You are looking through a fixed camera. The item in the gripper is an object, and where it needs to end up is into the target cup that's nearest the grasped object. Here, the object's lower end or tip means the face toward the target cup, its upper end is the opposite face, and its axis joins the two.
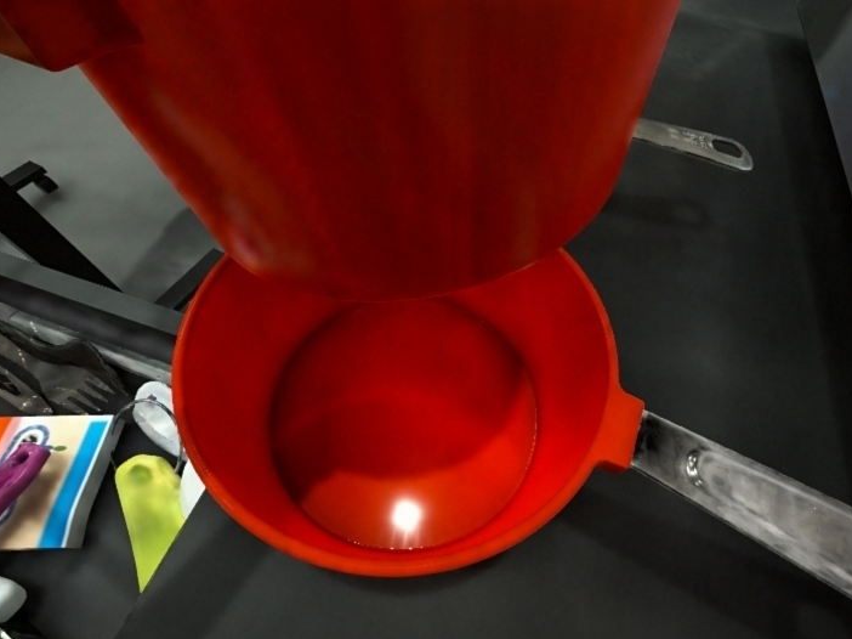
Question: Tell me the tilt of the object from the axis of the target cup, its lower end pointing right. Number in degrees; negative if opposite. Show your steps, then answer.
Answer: Lower end at (409, 158)
20 mm back along its center line: (385, 18)
If it were straight, that would be at (408, 23)
The difference has a component of 22.6 px left
At about 7.38 px/mm, that's 22.6 / 7.38 = 3.1 mm
Its upper end leans asin(3.1 / 20) = 9° that way, so its lower end points right
Answer: 9
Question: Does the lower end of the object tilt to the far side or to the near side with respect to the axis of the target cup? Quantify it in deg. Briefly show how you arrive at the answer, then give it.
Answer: If it were straight, the object would be seen about 55° from end-on
It's seen about 61° from end-on
Its upper end leans 61 - 55 = 6° to the far side, so its lower end points to the near side
Answer: 6° to the near side
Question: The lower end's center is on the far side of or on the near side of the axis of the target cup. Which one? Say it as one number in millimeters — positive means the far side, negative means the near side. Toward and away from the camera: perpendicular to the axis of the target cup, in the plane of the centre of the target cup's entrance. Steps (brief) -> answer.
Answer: Lower end at (409, 158), target cup at (404, 327)
Gap along the axis ≈ 23.1 mm
Pushed straight in, it lands at (409, 249)
Its miss has a component of 77.2 px to the far side
Scale that way ≈ 3.66 px/mm
Offset = 77.2 / 3.66 = 21.1 mm
Answer: 21.1
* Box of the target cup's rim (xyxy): [184, 188, 607, 557]
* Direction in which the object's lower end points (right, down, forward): [0.10, 0.57, 0.82]
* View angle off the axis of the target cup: 32°
